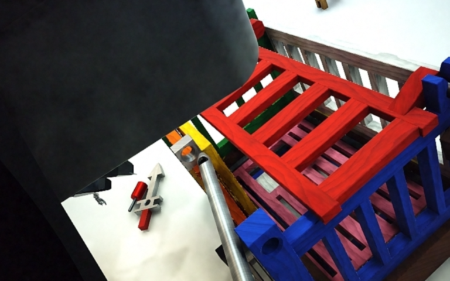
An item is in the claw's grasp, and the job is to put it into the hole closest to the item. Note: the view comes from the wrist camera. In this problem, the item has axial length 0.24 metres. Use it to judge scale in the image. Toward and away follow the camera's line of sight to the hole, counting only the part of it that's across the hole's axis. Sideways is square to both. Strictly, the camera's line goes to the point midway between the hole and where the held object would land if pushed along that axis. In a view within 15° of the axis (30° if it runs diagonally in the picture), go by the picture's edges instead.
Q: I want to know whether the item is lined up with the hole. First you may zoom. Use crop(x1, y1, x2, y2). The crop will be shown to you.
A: crop(160, 110, 260, 210)
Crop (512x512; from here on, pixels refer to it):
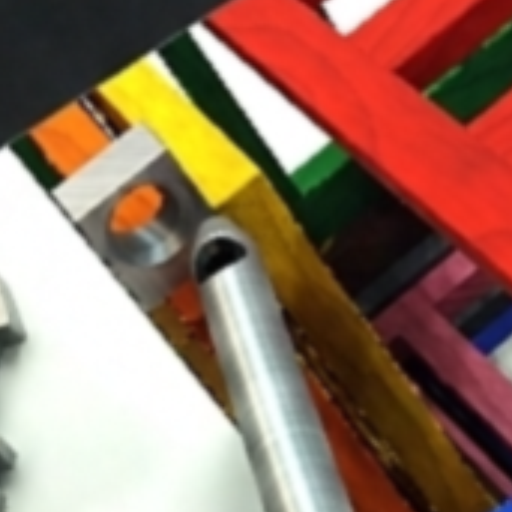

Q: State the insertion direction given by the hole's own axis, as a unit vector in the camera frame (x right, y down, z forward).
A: [-0.46, -0.41, 0.79]

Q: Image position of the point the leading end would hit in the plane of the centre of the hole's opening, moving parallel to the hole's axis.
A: [199, 214]

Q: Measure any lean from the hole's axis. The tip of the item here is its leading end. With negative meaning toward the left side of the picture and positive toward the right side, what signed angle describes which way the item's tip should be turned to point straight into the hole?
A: -13.7°

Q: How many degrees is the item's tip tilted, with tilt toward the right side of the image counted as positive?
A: 13.7°

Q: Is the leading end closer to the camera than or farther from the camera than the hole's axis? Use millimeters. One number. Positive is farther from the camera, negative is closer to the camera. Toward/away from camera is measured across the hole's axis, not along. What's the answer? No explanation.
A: 3.9

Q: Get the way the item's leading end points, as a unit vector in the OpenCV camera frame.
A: [-0.23, -0.50, 0.83]

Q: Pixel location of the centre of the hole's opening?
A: [150, 222]

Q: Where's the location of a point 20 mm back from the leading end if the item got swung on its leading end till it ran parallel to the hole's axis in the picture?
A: [291, 312]

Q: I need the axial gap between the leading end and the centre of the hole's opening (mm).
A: 4.8
